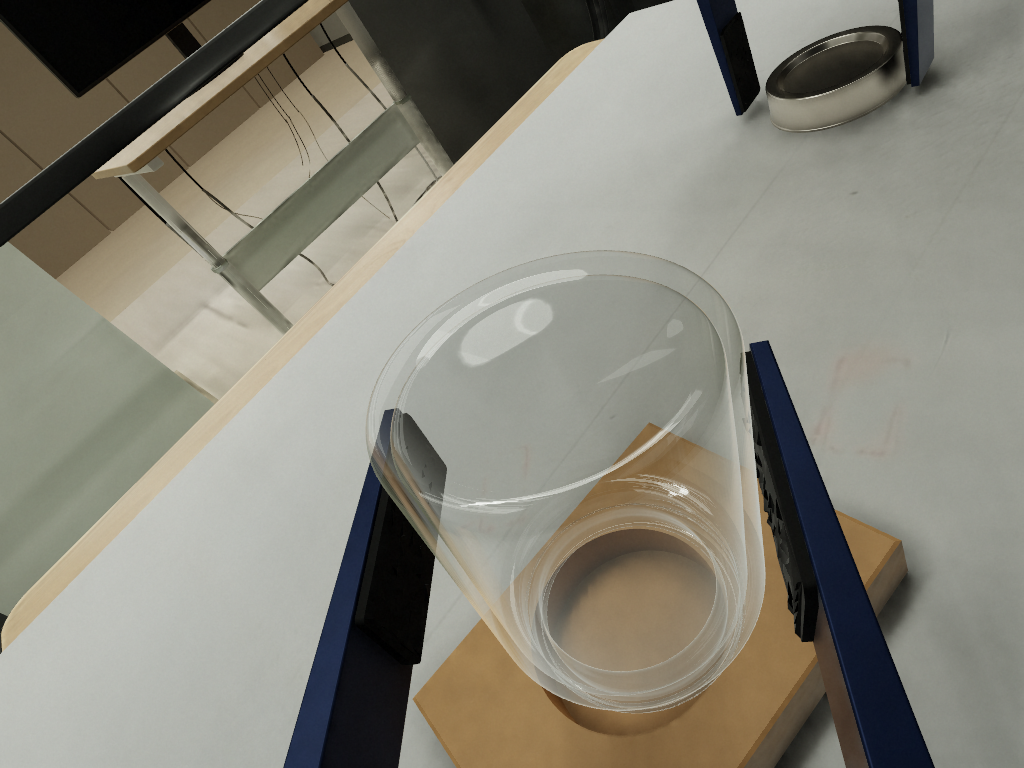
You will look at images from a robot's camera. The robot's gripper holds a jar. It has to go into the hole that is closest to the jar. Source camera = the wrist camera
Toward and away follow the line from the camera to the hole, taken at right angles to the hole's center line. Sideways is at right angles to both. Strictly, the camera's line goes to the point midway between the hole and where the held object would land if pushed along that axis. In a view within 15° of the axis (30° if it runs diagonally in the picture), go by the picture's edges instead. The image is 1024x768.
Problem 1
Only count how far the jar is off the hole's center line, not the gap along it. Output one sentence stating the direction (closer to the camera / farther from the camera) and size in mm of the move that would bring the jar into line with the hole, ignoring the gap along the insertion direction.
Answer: Move it 6.6 mm farther from the camera.

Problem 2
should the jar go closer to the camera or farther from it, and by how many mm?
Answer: farther from the camera, 6.6 mm

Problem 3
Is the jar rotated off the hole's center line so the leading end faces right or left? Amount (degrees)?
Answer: left, 10°

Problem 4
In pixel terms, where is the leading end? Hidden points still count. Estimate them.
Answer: [634, 605]

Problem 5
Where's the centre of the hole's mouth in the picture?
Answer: [622, 621]

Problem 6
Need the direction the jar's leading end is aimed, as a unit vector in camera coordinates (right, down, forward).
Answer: [0.31, 0.70, 0.64]

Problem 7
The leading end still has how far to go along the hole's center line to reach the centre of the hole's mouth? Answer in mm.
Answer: 12.4 mm

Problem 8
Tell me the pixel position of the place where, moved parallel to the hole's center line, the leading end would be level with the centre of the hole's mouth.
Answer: [648, 622]

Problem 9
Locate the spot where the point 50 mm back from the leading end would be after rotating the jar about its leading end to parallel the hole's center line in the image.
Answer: [561, 521]

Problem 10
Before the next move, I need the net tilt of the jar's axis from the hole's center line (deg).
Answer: 11°
